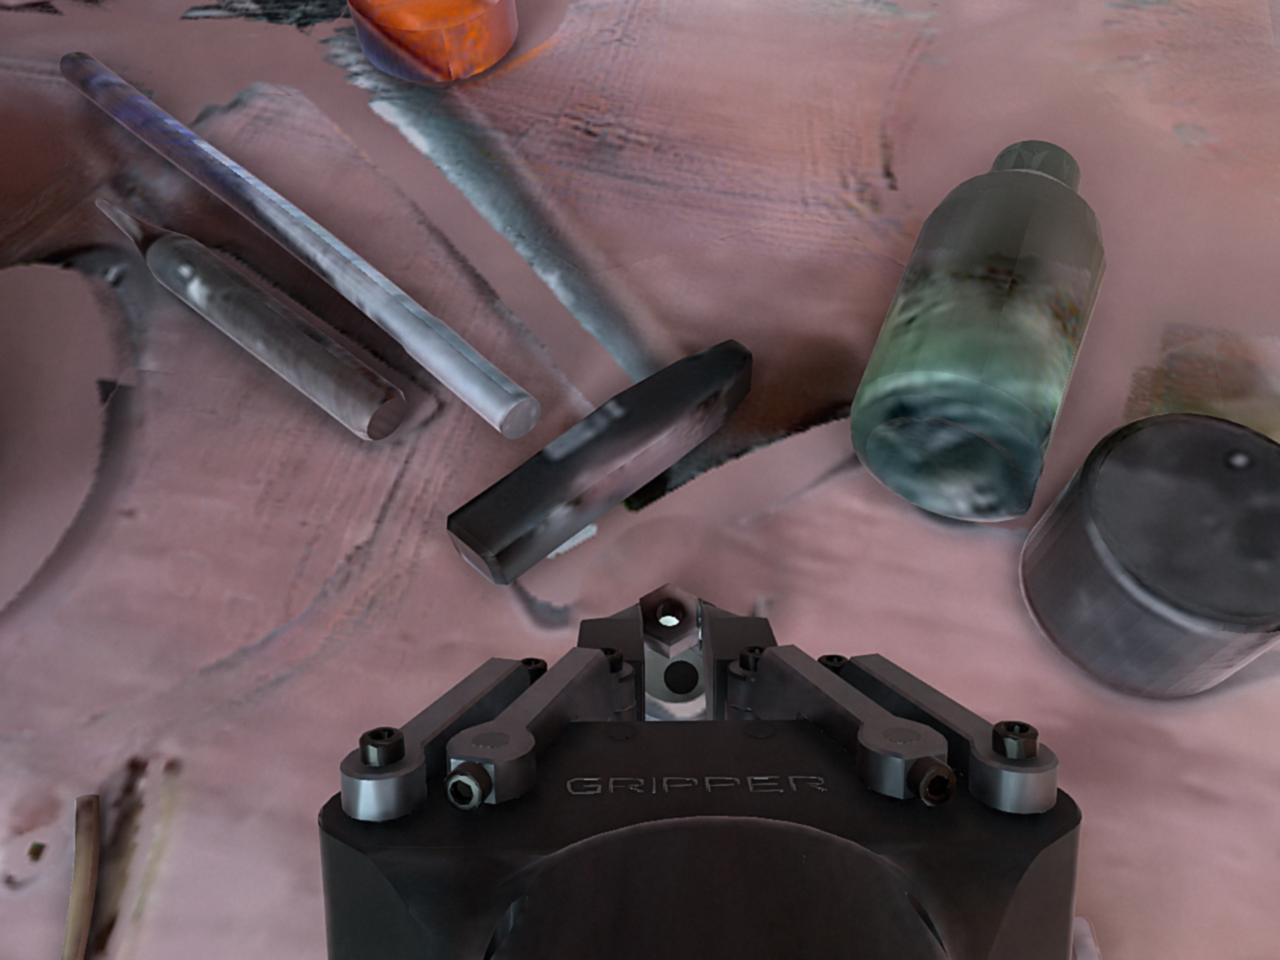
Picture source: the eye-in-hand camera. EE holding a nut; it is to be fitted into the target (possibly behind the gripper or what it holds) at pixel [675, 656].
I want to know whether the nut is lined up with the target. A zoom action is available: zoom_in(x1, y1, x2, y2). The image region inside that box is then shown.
zoom_in(540, 540, 780, 780)
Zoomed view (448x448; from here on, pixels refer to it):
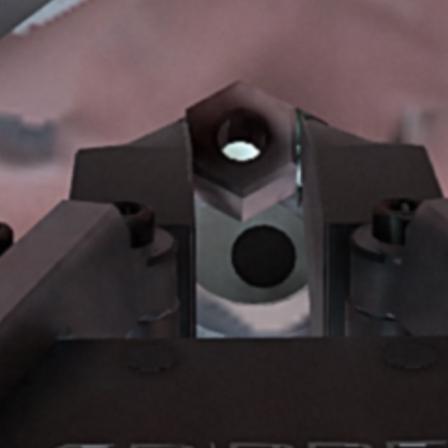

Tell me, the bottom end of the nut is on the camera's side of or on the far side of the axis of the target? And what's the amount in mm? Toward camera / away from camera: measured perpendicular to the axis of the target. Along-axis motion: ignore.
Camera's side, 3 mm

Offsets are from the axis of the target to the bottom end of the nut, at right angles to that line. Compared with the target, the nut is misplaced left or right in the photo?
Left

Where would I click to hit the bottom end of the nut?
(240, 165)

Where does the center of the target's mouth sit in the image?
(252, 218)

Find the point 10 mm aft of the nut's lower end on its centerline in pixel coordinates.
(241, 135)

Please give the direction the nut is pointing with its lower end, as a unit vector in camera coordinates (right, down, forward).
[0.01, 0.51, 0.86]

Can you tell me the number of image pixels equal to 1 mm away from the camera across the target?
6.7

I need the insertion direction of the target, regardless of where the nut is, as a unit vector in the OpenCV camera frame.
[0.01, 0.51, 0.86]

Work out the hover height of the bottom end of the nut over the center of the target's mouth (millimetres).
27 mm

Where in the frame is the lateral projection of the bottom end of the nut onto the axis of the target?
(256, 144)

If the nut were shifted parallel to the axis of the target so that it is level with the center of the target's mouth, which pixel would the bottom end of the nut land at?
(237, 238)

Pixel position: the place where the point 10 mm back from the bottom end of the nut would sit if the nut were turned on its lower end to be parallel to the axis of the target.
(241, 135)
